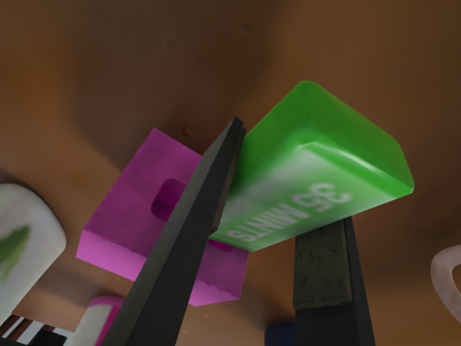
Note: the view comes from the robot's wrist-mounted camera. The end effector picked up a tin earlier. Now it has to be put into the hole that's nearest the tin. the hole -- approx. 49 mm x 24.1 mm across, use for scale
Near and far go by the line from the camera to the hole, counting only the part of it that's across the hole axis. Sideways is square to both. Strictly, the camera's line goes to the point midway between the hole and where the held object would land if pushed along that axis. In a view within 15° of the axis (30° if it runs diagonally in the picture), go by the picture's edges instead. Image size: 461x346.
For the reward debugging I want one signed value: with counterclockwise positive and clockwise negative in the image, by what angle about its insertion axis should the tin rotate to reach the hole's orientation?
-10°

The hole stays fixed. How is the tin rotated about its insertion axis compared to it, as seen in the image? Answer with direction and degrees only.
counterclockwise 10 degrees

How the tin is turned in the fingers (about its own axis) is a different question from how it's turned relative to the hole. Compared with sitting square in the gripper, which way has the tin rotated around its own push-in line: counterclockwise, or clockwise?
It has rotated counterclockwise, by 10 degrees.

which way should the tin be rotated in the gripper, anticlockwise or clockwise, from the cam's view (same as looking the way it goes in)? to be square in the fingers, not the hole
clockwise

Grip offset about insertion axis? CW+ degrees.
-10°

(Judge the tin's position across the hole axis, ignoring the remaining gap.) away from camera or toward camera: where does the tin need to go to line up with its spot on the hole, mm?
toward camera, 8.1 mm

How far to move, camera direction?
8.1 mm toward the camera.

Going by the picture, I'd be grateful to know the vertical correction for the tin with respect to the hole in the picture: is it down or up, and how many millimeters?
Up, 10.2 mm

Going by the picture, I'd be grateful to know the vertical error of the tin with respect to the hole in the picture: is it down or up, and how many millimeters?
Down, 10.2 mm

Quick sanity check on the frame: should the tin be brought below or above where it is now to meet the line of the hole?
Above
